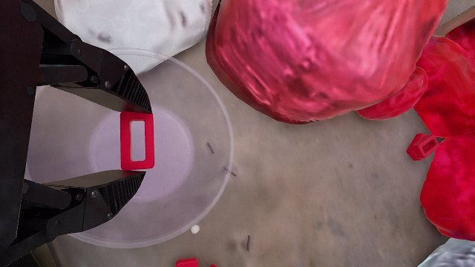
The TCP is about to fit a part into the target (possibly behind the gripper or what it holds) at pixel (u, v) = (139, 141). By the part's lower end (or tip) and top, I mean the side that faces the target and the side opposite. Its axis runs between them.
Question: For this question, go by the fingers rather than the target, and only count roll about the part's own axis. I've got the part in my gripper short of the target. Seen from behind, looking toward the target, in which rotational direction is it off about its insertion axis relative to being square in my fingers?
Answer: Counter-clockwise
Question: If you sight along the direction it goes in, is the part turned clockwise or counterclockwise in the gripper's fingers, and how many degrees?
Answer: Counterclockwise, 6.9 degrees
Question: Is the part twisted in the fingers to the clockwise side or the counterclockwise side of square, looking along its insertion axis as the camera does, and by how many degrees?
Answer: the counterclockwise side, 6.9 degrees
